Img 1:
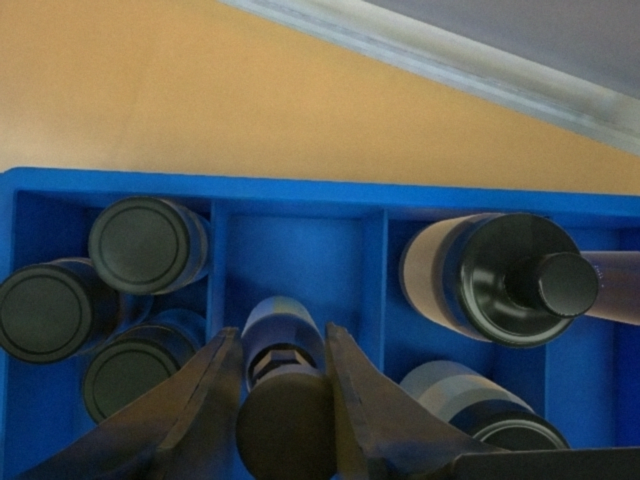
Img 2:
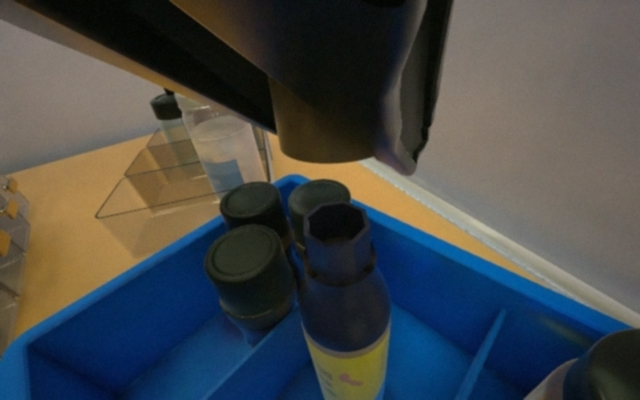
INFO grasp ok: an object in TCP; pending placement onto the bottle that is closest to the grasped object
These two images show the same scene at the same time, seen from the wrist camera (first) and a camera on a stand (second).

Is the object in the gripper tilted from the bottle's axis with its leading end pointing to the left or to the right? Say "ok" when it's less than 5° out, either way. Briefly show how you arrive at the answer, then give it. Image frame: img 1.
Leading end at (295, 416)
10 mm back along its center line: (294, 424)
If it were straight, that would be at (296, 428)
The difference has a component of 2.5 px to the left
At about 4.06 px/mm, that's 2.5 / 4.06 = 0.6 mm
Its rear end leans asin(0.6 / 10) = 3° that way, so its leading end points to the right
Answer: ok

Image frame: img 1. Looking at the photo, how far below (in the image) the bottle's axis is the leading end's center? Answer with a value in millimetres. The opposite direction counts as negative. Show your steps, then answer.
Leading end at (295, 416), bottle at (283, 390)
Gap along the axis ≈ 27.0 mm
Pushed straight on, it lands at (291, 389)
Its miss has a component of 1.6 px toward the top of the picture
Scale that way ≈ 3.17 px/mm
Offset = 1.6 / 3.17 = 0.5 mm
Answer: -0.5

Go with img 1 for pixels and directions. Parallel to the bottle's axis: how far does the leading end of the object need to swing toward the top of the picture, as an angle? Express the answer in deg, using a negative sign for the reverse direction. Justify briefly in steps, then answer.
Leading end at (295, 416)
10 mm back along its center line: (294, 424)
If it were straight, that would be at (296, 428)
The difference has a component of 4.4 px toward the top of the picture
At about 4.09 px/mm, that's 4.4 / 4.09 = 1.1 mm
Its rear end leans asin(1.1 / 10) = 6° that way, so its leading end points toward the bottom of the picture
Answer: 6
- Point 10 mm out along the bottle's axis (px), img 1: (284, 399)
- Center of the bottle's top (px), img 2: (335, 221)
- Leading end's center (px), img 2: (336, 141)
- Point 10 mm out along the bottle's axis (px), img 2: (332, 195)
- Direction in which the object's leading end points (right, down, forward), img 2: [0.09, 0.86, 0.51]
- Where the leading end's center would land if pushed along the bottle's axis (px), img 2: (343, 224)
